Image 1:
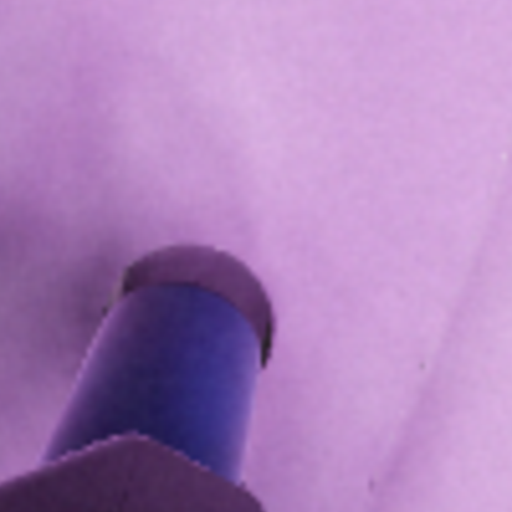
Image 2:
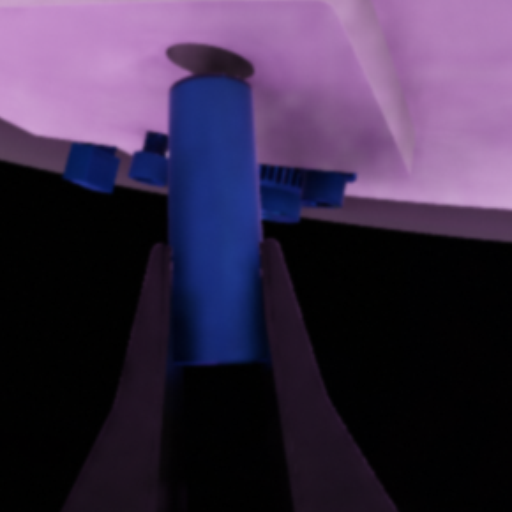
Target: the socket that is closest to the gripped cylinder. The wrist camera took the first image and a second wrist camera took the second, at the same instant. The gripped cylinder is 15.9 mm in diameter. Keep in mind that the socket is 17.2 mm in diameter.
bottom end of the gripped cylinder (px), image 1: [179, 353]
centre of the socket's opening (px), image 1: [188, 327]
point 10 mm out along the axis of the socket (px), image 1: [181, 348]
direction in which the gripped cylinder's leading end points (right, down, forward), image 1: [0.18, -0.21, 0.96]
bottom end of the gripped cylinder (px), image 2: [210, 91]
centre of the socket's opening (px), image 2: [209, 63]
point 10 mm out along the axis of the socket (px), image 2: [198, 112]
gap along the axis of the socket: 6 mm
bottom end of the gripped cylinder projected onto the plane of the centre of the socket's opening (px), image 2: [217, 63]
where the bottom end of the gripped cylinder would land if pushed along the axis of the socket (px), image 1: [182, 341]
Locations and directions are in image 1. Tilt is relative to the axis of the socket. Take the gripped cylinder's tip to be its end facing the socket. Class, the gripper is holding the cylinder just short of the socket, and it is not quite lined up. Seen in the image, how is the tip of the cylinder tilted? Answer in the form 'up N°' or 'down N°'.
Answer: up 15.4°
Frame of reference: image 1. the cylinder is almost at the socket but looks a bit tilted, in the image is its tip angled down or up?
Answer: its tip is angled up.
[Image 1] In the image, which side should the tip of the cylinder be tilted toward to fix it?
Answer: Left
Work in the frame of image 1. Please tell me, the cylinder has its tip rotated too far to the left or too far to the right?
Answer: Too far to the right.
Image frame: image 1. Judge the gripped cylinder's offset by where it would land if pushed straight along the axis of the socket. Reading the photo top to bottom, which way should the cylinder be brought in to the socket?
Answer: Toward the top
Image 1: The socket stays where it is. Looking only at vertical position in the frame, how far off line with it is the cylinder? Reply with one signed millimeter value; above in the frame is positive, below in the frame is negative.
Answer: -1 mm
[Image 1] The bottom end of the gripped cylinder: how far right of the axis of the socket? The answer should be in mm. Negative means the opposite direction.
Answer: -1
